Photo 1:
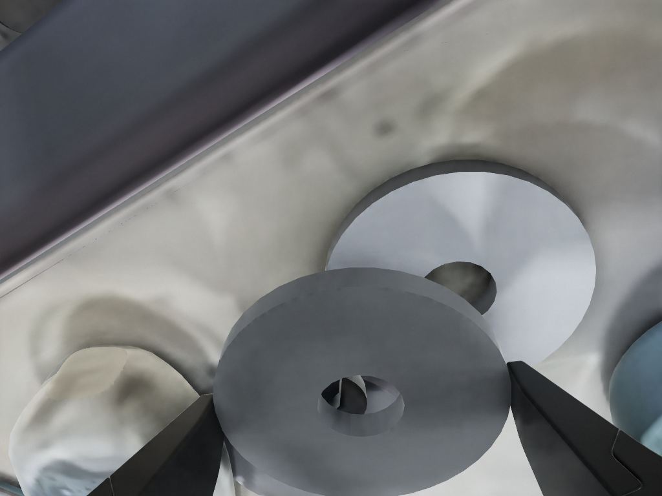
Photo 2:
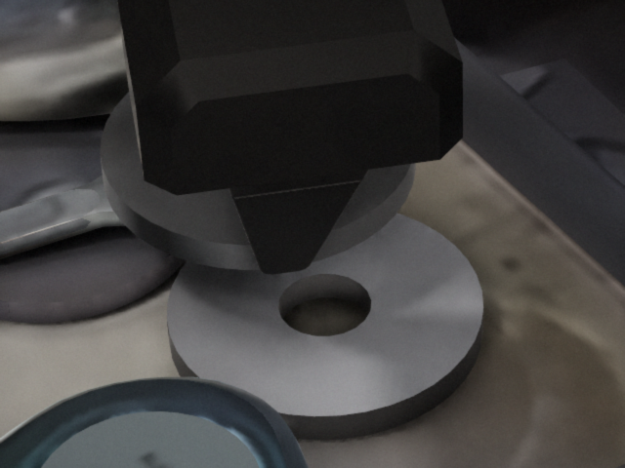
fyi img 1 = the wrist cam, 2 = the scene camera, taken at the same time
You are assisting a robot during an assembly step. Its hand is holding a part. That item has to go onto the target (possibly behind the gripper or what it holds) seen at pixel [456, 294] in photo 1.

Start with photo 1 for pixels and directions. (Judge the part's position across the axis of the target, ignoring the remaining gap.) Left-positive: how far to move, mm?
-28.7 mm

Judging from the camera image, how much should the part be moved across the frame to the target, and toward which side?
28.7 mm toward the right

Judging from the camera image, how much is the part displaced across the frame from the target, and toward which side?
28.7 mm toward the left

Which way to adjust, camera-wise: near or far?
Near.

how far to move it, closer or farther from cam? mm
closer, 10.2 mm

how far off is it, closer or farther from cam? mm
farther, 10.2 mm
